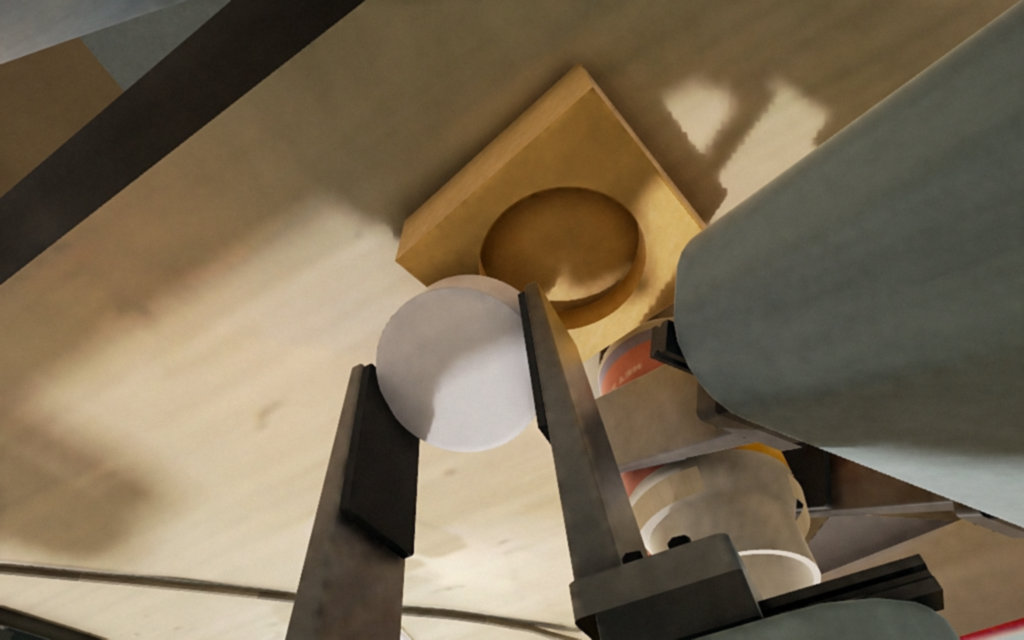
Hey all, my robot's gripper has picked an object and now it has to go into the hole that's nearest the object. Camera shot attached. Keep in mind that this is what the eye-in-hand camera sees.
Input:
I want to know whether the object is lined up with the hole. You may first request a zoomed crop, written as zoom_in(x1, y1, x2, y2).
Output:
zoom_in(170, 0, 760, 590)
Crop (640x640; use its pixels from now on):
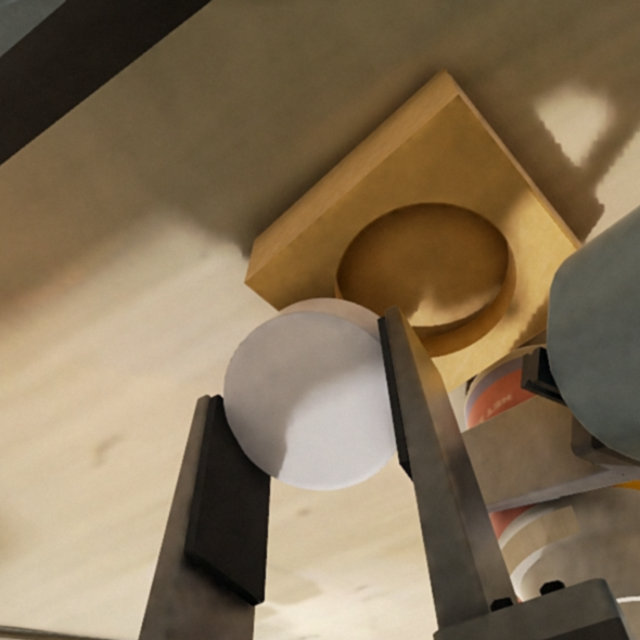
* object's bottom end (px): (328, 383)
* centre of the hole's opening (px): (425, 287)
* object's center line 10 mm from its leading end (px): (320, 393)
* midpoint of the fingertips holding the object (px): (319, 388)
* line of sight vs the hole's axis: 32°
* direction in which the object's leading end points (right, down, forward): [0.16, -0.25, 0.96]
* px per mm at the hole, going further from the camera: 2.8
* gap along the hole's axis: 15.7 mm
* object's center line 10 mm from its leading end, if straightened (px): (327, 405)
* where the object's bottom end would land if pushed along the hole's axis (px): (329, 351)
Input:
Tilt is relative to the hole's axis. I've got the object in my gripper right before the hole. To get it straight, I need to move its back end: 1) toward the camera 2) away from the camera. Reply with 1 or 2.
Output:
2
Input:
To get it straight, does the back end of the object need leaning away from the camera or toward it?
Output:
Away from the camera
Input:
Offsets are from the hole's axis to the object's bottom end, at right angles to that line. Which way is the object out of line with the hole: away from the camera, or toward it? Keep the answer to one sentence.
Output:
It is out of line away from the camera.
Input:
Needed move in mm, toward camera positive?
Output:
21.7 mm
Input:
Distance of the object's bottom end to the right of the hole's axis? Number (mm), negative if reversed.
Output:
-31.5
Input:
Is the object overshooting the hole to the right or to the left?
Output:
left
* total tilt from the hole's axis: 25°
